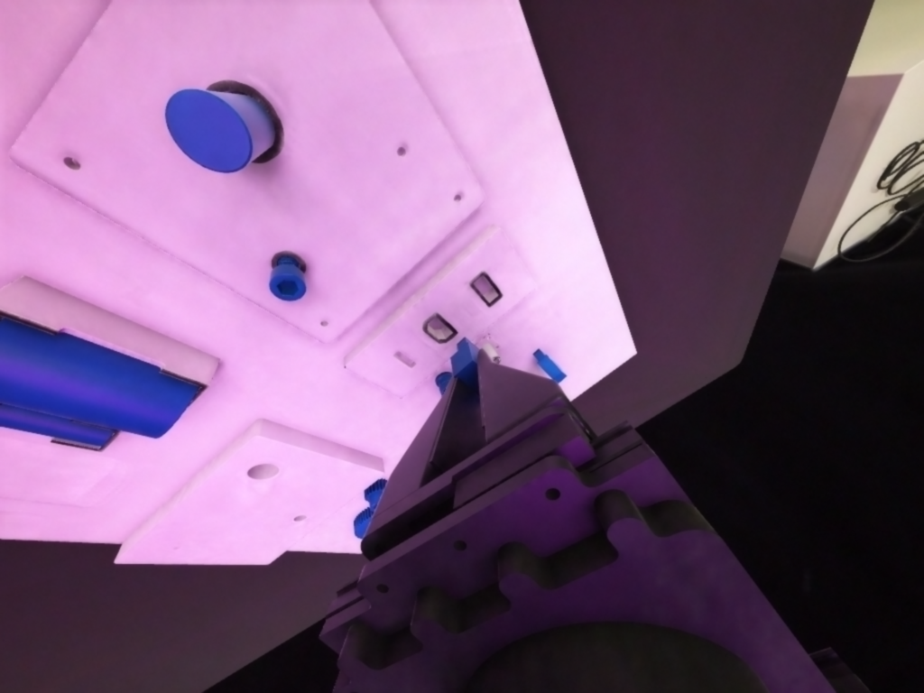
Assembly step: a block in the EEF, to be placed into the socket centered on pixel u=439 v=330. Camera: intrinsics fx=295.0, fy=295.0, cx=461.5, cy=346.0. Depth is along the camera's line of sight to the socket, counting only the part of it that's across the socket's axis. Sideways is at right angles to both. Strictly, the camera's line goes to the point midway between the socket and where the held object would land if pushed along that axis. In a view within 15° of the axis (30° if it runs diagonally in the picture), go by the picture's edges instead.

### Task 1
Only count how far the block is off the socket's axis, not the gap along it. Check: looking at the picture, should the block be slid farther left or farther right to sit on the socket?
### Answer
Farther left

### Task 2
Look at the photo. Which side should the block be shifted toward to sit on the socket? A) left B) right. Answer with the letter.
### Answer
A

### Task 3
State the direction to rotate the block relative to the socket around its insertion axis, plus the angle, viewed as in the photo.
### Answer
clockwise, 6°

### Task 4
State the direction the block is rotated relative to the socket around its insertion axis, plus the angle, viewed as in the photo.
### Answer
counterclockwise, 6°

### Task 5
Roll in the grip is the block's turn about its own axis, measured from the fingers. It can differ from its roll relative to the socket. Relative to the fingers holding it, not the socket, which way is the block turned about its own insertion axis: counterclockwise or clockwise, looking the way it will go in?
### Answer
Counterclockwise

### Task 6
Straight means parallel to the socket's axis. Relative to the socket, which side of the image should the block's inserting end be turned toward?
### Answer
Left

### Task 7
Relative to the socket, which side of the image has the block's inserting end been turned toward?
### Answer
Right

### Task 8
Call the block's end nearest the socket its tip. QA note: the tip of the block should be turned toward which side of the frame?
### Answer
Left

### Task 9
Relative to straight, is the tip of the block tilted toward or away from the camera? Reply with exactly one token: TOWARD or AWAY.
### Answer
AWAY

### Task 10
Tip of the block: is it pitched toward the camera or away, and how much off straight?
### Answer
Away, 12°

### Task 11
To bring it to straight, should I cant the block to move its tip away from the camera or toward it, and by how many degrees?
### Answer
Tip toward the camera, 12°

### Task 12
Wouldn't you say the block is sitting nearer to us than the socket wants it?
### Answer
Yes
